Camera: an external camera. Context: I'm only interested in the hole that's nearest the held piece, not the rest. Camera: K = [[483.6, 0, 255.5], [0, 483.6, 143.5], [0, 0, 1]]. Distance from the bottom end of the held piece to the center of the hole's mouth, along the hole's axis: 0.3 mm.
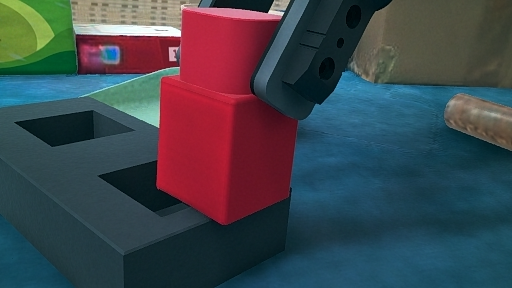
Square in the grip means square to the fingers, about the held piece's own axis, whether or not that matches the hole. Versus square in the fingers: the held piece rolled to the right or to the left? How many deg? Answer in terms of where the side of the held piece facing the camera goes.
Right, 7°
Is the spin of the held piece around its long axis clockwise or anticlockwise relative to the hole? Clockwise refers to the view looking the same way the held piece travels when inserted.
Anticlockwise
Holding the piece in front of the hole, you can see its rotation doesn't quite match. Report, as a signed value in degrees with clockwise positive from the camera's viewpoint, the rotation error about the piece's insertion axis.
-2 degrees
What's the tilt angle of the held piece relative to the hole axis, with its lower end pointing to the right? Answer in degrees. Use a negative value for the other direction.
-1
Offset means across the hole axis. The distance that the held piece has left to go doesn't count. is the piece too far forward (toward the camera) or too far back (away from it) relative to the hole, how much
too far forward, 9.0 mm
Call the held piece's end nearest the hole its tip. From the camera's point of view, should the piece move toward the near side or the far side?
Toward the far side.
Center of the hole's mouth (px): (174,180)
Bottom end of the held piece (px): (223,192)
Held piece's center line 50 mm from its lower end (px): (235,40)
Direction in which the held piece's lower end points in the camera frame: [-0.09, 0.94, 0.33]
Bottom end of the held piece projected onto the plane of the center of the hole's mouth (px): (223,193)
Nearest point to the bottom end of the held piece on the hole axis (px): (174,179)
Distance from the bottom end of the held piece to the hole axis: 19.1 mm
